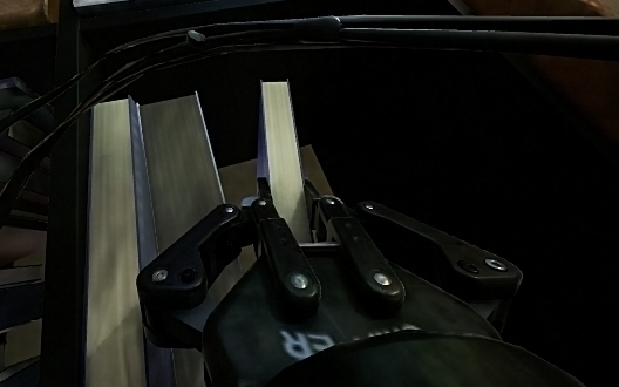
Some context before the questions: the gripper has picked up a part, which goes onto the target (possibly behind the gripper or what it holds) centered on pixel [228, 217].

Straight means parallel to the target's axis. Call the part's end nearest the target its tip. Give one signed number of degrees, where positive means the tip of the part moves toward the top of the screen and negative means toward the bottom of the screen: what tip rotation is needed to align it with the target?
-14
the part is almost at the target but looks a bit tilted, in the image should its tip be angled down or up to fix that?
its tip should be angled down.
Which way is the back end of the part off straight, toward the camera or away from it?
Toward the camera, by 6°.
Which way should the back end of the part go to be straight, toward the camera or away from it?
Away from the camera, by 6°.
